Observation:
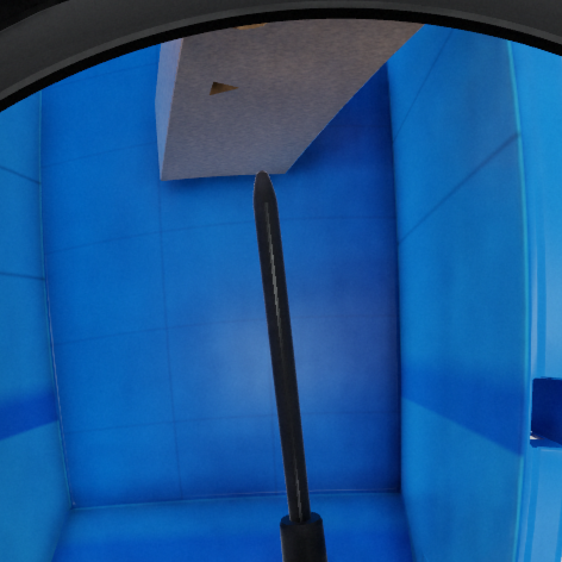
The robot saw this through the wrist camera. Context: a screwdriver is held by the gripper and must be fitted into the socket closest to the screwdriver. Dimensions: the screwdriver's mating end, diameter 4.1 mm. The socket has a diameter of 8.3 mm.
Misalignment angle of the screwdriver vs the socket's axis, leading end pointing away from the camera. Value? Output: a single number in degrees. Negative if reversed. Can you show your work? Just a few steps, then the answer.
If it were straight, the screwdriver would be seen about 72° from end-on
It's seen about 75° from end-on
Its tail end leans 75 - 72 = 3° farther from the camera, so its leading end points closer to the camera
Answer: -3
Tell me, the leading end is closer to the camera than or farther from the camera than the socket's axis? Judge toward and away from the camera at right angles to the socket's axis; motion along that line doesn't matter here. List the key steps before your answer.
Leading end at [261, 171], socket at [247, 17]
Gap along the axis ≈ 29.5 mm
Pushed straight in, it lands at [249, 35]
Its miss has a component of 17.5 px farther from the camera
Scale that way ≈ 2.69 px/mm
Offset = 17.5 / 2.69 = 6.5 mm
Answer: farther
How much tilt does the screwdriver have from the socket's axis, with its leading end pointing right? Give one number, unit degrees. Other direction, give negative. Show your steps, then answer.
Leading end at [261, 171]
50 mm back along its center line: [292, 444]
If it were straight, that would be at [287, 447]
The difference has a component of 5.8 px right
At about 5.62 px/mm, that's 5.8 / 5.62 = 1.0 mm
Its tail end leans asin(1.0 / 50) = 1° that way, so its leading end points left
Answer: -1
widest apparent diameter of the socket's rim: 50 px
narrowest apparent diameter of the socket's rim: 23 px
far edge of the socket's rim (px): [248, 29]
